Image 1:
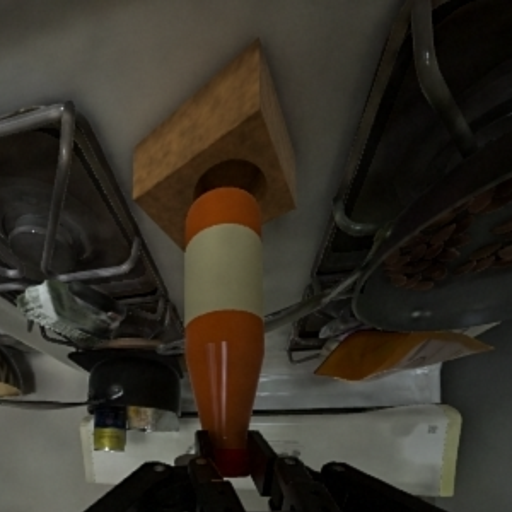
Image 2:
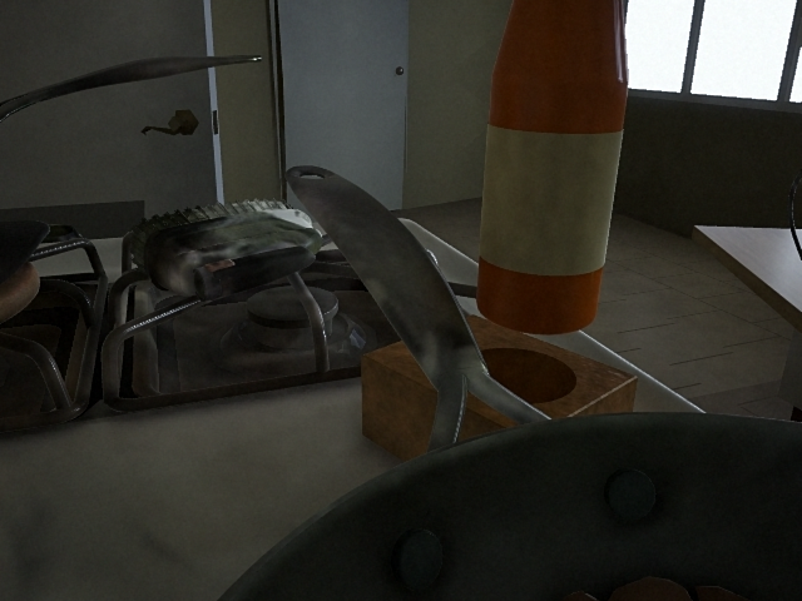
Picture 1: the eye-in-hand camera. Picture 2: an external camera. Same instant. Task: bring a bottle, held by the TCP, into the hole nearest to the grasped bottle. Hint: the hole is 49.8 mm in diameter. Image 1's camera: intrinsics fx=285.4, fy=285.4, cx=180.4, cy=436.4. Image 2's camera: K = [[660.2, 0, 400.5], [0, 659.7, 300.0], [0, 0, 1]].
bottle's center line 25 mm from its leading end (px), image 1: (222, 255)
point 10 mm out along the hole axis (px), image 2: (515, 351)
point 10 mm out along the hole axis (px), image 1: (229, 211)
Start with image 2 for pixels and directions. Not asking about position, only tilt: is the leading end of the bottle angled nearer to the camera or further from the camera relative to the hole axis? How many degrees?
0.4 deg further
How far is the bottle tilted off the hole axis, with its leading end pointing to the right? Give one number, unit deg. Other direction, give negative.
-1.0
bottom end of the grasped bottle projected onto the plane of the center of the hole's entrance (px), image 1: (222, 185)
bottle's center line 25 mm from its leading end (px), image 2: (540, 255)
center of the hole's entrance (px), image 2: (514, 373)
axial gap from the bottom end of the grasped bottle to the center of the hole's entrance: 23.7 mm
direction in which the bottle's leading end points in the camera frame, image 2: [-0.02, 0.93, 0.36]
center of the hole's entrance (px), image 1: (229, 197)
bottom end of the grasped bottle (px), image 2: (534, 314)
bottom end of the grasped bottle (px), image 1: (222, 219)
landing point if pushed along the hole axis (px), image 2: (530, 366)
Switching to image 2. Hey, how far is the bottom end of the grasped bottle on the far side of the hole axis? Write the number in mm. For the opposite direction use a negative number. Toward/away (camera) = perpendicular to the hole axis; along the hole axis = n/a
8.3
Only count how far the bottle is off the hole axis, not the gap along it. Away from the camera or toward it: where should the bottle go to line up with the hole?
Toward it
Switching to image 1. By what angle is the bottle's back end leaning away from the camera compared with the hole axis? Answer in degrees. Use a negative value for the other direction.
-0.7
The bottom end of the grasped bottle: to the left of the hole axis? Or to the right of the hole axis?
left
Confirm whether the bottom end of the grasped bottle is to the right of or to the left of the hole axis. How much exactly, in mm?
4.6 mm left
